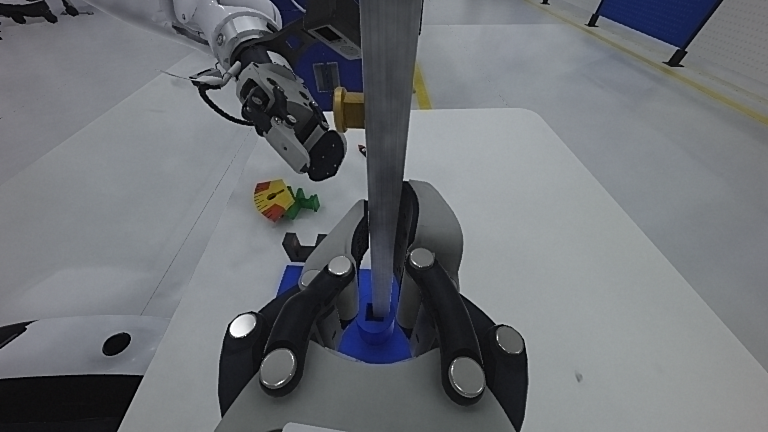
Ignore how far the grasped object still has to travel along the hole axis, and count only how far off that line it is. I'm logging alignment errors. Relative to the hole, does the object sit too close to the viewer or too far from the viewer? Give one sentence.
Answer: It sits too far from the viewer.
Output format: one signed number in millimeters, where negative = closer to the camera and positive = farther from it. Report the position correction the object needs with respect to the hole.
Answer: -2.1
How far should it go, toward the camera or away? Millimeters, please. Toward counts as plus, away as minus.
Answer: +2.1 mm
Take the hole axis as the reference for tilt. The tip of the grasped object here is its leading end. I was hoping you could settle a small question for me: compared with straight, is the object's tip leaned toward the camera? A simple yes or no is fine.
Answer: No
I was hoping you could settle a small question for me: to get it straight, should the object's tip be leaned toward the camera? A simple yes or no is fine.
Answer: Yes
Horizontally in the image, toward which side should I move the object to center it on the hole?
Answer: The left.
